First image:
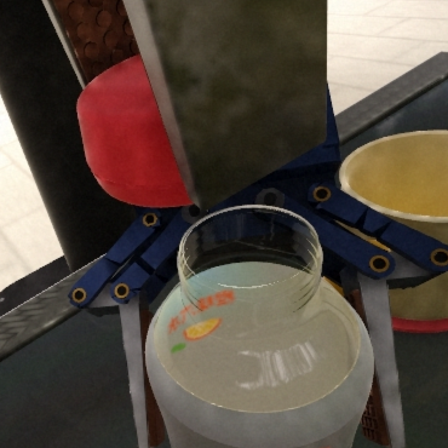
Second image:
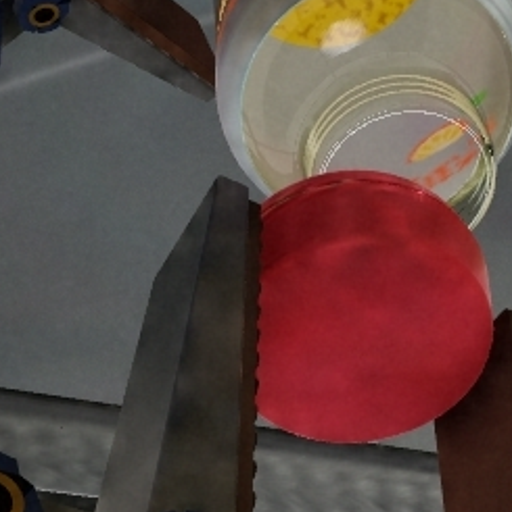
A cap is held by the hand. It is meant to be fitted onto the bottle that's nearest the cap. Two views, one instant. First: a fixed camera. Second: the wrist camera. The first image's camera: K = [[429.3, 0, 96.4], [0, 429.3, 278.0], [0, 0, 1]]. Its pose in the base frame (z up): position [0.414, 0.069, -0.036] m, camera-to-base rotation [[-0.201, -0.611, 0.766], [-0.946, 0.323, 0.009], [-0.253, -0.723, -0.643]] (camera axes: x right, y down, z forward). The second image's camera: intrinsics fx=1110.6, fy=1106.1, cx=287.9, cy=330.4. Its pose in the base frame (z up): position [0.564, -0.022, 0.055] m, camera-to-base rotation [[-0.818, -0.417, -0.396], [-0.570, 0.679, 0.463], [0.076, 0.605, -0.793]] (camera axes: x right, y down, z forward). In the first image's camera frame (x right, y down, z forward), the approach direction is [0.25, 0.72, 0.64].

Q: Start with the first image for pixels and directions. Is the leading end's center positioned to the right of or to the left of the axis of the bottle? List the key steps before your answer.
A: Leading end at (184, 158), bottle at (245, 242)
Gap along the axis ≈ 20.5 mm
Pushed straight on, it lands at (195, 235)
Its miss has a component of 49.4 px left
Scale that way ≈ 4.47 px/mm
Offset = 49.4 / 4.47 = 11.1 mm
Answer: Left

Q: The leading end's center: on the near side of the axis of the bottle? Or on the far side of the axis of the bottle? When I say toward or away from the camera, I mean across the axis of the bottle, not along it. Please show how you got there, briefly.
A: The first image: leading end at (184, 158), bottle at (245, 242)
The second image: leading end at (346, 274), bottle at (405, 189)
Let g be the gap along the axis, d the offset away from the first image's camera, and s the offset to the right in the first image
s ≈ -11.1 mm
In the first image it looks 18.5 mm out along the axis: 0.78 g + 0.63 d + 0.04 s = 18.5
In the second image it looks 9.3 mm out along the axis: 0.53 g - 0.82 d - 0.23 s = 9.3
Solving: g = 20.3 mm, d = 4.9 mm
Answer: Far side

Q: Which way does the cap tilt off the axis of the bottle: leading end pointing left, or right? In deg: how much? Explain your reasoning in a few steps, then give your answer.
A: Leading end at (184, 158)
10 mm back along its center line: (177, 112)
If it were straight, that would be at (178, 111)
The difference has a component of 1.4 px left
At about 5.26 px/mm, that's 1.4 / 5.26 = 0.3 mm
Its rear end leans asin(0.3 / 10) = 2° that way, so its leading end points right
Answer: Right, 2°

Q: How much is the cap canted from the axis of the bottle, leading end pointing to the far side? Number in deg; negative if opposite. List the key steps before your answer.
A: If it were straight, the cap would be seen about 62° from end-on
It's seen about 62° from end-on
Its rear end leans 62 - 62 = 0°
Answer: 0
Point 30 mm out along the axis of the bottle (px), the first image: (240, 114)
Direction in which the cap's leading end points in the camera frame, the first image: [0.28, 0.71, 0.64]
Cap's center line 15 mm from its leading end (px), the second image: (357, 337)
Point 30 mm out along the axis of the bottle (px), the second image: (438, 295)
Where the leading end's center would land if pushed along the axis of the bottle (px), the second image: (331, 203)

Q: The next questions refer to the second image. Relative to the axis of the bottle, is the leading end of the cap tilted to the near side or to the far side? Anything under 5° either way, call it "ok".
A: ok

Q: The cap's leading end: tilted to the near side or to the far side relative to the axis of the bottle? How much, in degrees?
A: Near side, 1°
